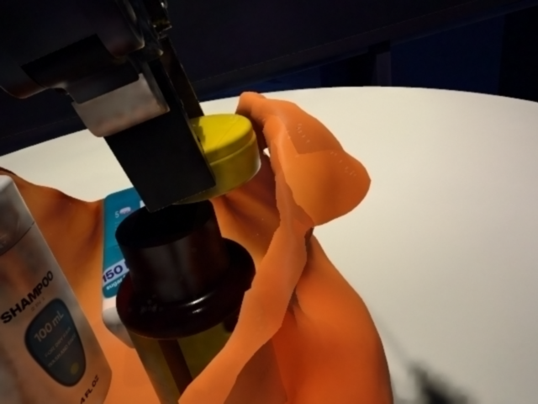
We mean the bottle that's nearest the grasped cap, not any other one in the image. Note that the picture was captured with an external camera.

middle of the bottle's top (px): (165, 219)
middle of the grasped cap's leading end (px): (203, 174)
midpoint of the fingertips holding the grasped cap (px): (186, 167)
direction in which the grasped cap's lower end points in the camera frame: [0.20, 0.86, 0.47]
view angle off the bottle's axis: 63.7°
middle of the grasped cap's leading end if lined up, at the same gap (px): (157, 197)
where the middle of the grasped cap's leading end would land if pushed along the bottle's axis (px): (209, 195)
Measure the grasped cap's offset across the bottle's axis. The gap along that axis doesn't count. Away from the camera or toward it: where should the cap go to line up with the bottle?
Toward it
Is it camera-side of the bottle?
No.
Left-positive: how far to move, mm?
16.7 mm
